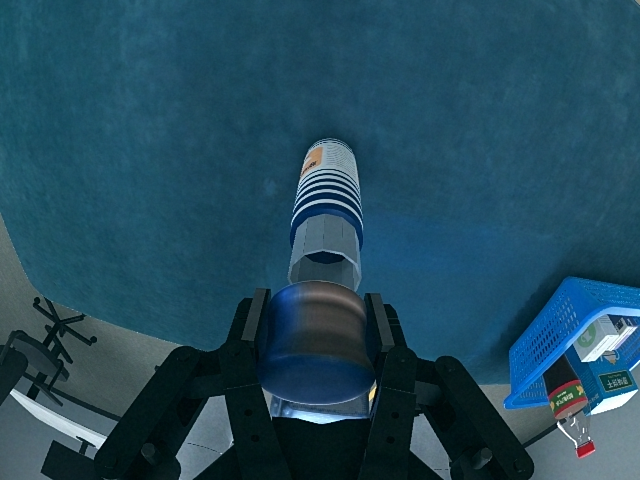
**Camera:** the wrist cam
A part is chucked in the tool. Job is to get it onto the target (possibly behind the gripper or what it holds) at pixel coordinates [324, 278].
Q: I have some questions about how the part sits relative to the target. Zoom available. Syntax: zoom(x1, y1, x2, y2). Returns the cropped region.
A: zoom(170, 200, 420, 450)
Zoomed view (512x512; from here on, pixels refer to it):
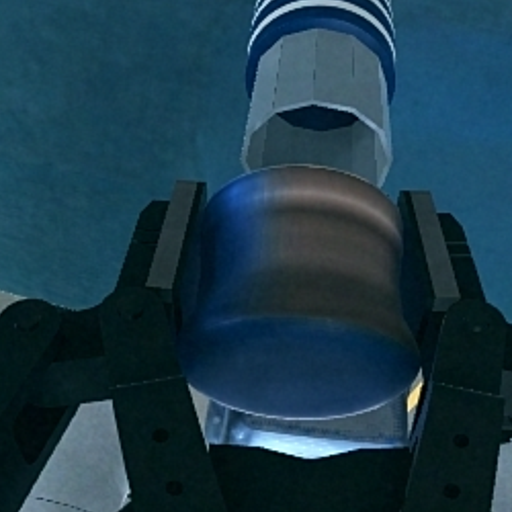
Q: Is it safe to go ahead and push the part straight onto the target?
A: No. Swing the part's rear end 4° nearer to the camera, pivoting on its leading end. Shift the part 2 mm to the right and 3 mm further from the camera. Then slide it straight on.
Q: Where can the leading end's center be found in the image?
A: [302, 232]
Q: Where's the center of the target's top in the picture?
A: [316, 160]
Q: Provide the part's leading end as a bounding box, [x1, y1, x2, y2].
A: [202, 164, 402, 285]
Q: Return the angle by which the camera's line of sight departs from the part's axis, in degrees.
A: 53°
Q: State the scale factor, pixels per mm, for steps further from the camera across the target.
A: 2.8
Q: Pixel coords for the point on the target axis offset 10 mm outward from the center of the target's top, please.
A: [314, 187]
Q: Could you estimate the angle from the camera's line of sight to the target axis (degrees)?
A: 43°
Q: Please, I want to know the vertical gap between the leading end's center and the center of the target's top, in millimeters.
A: 28 mm
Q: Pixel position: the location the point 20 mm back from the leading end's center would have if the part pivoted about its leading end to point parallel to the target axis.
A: [297, 302]
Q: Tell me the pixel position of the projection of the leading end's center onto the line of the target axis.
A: [312, 239]
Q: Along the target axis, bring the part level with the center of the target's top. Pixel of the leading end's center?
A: [307, 153]
